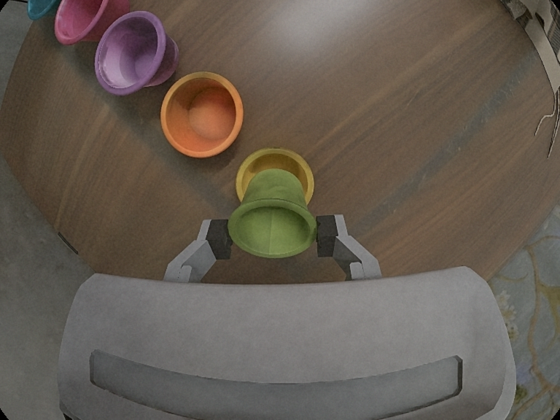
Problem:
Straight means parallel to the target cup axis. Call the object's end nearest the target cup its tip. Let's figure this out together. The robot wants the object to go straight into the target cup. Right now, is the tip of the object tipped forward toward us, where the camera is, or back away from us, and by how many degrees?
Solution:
Forward toward us, 19 degrees.
